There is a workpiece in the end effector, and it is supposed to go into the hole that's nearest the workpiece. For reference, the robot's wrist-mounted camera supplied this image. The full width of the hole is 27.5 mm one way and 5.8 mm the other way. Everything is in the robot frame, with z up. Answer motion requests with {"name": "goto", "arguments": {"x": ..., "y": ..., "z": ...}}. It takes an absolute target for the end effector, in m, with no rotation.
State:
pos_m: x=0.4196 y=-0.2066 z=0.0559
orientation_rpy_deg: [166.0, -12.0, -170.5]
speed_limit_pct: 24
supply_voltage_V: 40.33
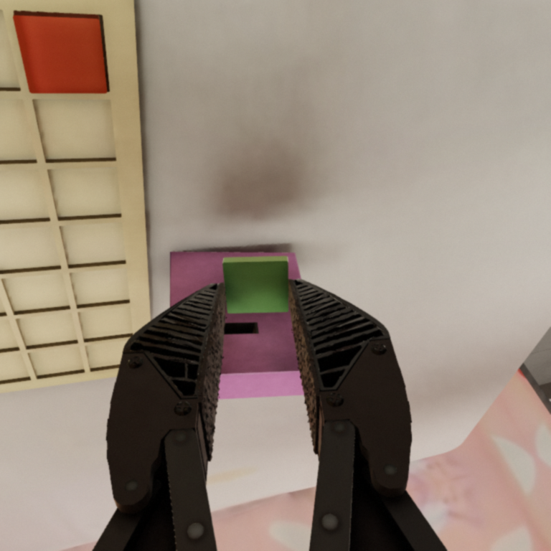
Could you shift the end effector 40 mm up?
{"name": "goto", "arguments": {"x": 0.4196, "y": -0.2066, "z": 0.0959}}
